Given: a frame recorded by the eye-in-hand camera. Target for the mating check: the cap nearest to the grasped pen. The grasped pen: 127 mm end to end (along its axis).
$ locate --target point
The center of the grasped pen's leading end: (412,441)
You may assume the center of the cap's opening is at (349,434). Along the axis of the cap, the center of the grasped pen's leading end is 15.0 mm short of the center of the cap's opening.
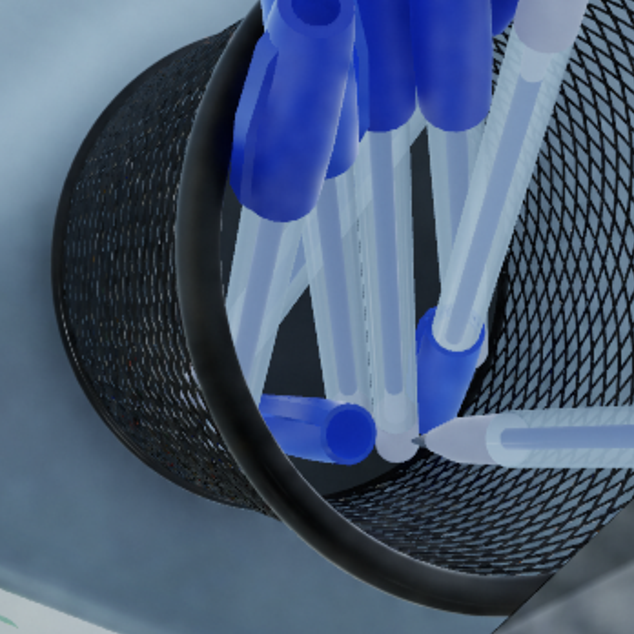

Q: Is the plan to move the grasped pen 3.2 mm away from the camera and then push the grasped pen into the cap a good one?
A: Not yet. That move goes the wrong way. Swing the grasped pen's back end 5.1° down in the image and 3.4° towards the camera, pivoting on its leading end. Shift the grasped pen 3.2 mm towards the camera. Then slide it straight in.
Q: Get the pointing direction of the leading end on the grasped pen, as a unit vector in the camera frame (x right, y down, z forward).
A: [-0.61, 0.05, 0.79]
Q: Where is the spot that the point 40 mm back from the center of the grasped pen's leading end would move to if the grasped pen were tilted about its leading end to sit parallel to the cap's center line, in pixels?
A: (556,463)
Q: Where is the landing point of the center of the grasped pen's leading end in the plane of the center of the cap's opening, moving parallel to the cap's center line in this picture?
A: (368,434)
